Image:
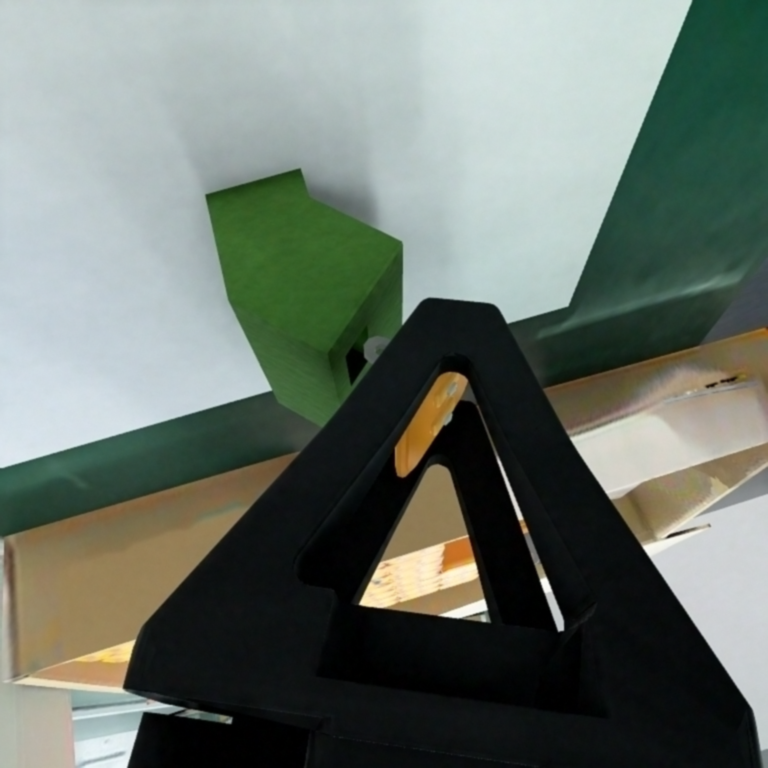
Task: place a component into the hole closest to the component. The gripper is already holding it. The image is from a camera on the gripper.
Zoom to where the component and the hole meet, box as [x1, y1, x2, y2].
[280, 260, 470, 450]
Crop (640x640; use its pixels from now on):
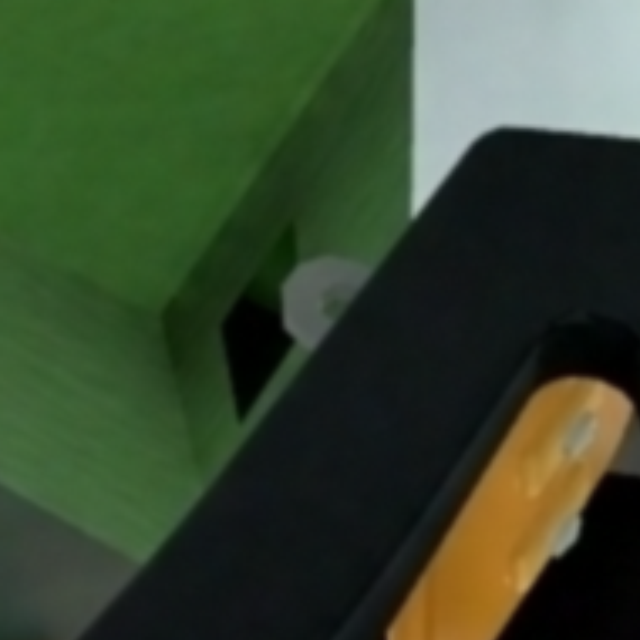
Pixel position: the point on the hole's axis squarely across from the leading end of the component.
[324, 358]
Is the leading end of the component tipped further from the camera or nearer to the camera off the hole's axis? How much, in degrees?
Further, 5°
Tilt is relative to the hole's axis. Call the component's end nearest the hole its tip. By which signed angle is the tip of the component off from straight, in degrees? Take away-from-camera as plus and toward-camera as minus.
+5°
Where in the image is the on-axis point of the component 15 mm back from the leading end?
[496, 445]
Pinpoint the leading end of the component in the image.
[293, 338]
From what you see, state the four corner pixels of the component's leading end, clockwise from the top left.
[312, 245], [319, 370], [277, 425], [265, 303]
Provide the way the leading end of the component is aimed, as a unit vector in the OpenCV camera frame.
[-0.84, -0.45, 0.30]
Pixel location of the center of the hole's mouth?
[265, 326]
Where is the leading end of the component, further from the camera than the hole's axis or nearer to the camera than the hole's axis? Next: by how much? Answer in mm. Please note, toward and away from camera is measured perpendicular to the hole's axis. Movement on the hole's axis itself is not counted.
Nearer, 9.7 mm
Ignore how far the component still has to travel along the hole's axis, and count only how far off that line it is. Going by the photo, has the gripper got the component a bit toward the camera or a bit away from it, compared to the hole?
A bit toward the camera, 9.7 mm.
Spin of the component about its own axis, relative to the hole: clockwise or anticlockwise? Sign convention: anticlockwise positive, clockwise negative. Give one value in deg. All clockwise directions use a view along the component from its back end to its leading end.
-8
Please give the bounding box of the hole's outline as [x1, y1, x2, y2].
[220, 217, 304, 427]
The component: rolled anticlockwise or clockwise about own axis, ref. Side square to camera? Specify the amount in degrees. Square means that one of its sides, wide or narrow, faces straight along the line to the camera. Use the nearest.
Clockwise, 28°
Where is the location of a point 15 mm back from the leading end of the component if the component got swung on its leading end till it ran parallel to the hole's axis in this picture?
[499, 449]
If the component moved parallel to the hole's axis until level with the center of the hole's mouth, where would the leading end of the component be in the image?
[230, 304]
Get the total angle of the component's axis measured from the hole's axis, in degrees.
5°
